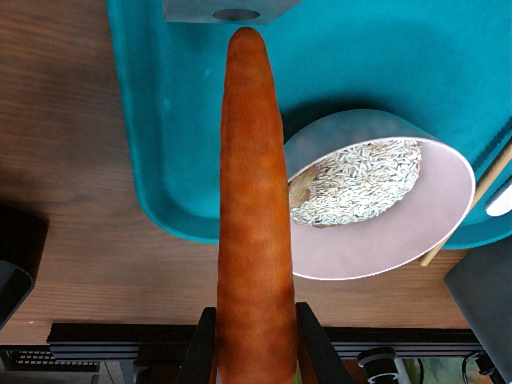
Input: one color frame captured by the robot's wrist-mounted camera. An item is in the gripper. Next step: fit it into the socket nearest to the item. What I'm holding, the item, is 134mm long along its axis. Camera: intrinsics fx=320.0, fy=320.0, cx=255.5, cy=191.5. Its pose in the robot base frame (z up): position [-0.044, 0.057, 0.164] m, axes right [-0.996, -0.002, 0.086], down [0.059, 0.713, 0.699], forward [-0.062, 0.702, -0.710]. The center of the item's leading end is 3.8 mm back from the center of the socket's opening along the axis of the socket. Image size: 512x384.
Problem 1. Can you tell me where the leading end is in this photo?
(246, 25)
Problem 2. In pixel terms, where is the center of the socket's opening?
(236, 14)
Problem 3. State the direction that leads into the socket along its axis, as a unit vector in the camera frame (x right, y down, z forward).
[-0.03, -0.96, -0.27]
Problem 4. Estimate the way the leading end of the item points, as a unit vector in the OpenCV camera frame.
[-0.03, -0.96, -0.27]
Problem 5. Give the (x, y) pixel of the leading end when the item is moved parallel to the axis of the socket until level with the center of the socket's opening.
(245, 10)
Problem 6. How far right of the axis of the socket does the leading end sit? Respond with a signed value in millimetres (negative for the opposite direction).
2.7
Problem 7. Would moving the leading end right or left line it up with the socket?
Left
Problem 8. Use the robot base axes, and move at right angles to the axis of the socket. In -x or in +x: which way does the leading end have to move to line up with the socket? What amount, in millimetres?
2.5 mm +x
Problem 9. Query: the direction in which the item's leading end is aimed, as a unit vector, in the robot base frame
[-0.01, -0.87, -0.49]
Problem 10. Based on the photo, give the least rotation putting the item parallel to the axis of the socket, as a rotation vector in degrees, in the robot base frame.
[0, 0, 0]
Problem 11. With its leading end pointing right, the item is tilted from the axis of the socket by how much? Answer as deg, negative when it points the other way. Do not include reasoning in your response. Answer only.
0.2
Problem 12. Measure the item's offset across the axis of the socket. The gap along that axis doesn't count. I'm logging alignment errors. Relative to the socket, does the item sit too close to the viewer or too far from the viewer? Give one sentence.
It sits too close to the viewer.
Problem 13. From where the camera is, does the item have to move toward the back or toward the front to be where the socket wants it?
back
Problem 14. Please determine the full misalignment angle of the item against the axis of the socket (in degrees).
0.4
